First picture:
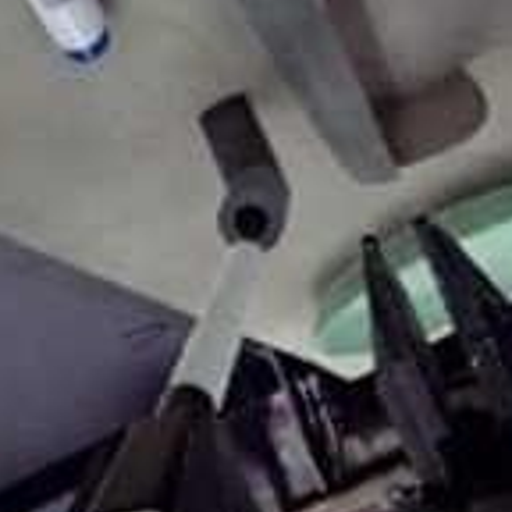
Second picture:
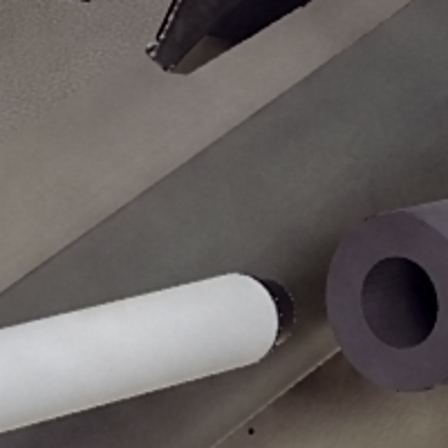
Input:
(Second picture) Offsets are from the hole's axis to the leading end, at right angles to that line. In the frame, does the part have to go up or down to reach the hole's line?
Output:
It has to go down in the frame.

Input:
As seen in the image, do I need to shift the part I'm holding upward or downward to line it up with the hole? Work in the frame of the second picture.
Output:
downward

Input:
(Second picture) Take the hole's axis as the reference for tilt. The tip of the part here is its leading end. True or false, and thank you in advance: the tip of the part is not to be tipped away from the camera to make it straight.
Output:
True
